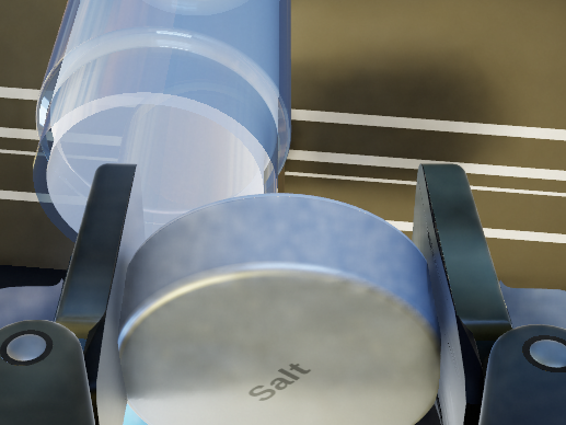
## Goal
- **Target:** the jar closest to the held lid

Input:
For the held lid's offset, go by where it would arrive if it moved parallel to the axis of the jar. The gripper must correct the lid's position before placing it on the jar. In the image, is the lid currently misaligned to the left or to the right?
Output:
To the right
